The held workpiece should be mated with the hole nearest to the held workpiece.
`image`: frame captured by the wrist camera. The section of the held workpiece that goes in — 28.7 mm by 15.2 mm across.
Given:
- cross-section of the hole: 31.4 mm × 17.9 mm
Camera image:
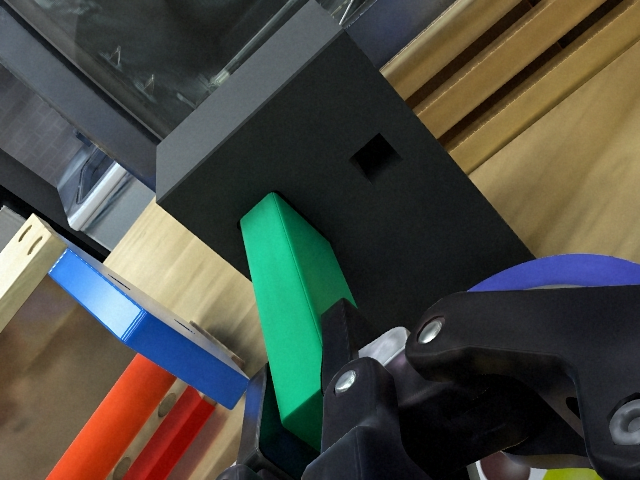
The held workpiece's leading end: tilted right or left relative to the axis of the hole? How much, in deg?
0°
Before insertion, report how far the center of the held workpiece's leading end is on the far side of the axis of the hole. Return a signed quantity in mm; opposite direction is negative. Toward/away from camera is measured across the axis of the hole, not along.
-1.9
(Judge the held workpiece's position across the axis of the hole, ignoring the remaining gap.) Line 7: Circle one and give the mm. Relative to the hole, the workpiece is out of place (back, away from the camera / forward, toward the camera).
Forward, toward the camera, 1.9 mm
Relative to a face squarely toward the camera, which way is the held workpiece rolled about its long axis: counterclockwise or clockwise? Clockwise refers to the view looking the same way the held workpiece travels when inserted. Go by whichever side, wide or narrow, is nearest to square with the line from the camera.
Counterclockwise
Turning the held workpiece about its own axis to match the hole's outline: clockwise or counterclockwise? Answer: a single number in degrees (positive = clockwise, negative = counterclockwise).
0
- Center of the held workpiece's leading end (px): (285, 233)
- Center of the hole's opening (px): (287, 236)
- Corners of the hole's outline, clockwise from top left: (233, 225), (275, 187), (339, 248), (299, 282)
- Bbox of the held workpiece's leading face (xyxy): [237, 189, 332, 274]
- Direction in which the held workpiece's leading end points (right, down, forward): [-0.19, -0.47, 0.86]
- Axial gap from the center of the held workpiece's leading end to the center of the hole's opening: 0.9 mm
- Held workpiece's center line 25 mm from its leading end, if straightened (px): (299, 274)
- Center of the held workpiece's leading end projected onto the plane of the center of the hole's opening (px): (285, 232)
